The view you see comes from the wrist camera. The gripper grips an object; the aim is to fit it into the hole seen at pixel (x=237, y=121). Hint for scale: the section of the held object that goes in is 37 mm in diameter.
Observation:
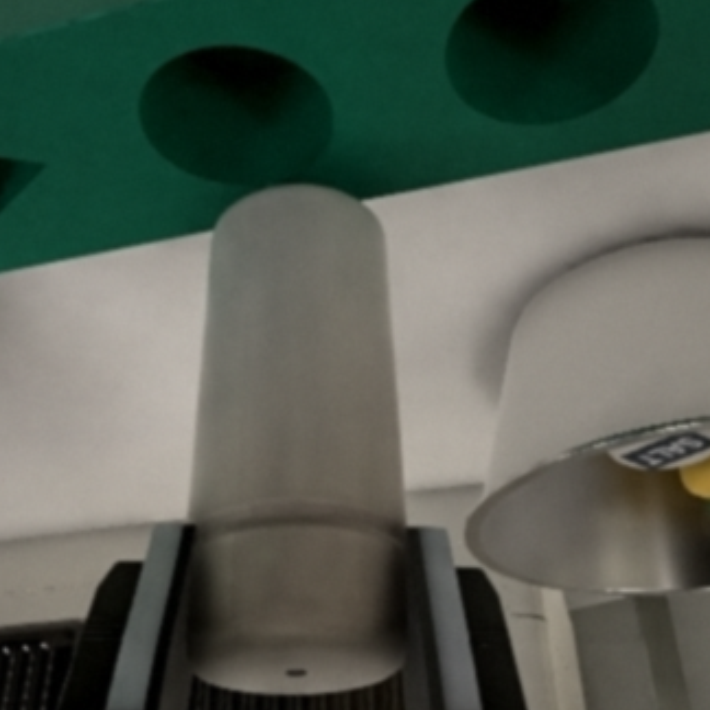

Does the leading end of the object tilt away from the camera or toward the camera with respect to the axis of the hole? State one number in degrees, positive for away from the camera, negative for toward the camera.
2
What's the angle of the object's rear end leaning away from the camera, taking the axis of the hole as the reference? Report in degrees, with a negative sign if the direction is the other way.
-2
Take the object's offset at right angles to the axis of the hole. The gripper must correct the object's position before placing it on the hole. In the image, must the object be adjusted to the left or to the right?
To the left
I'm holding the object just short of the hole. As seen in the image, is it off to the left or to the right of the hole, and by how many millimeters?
To the right, 14.2 mm
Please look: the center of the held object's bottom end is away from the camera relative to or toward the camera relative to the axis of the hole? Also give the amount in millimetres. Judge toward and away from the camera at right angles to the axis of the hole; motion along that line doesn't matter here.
Away, 20.5 mm
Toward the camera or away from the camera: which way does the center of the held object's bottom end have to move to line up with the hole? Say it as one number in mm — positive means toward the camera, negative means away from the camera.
20.5
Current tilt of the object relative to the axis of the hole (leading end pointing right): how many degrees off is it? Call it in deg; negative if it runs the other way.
-1
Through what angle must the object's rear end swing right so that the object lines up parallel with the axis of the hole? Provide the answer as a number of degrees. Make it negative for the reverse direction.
-1
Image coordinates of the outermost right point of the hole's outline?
(333, 127)
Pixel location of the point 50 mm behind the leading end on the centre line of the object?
(297, 453)
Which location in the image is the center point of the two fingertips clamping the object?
(297, 574)
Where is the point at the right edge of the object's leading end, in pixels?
(383, 241)
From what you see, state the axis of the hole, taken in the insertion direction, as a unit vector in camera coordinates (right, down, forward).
[-0.01, -0.80, 0.60]
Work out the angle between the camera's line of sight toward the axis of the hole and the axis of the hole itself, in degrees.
45°
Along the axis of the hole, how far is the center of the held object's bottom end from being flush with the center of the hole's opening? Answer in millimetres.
12.9 mm
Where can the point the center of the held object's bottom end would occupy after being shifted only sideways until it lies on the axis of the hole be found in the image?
(232, 169)
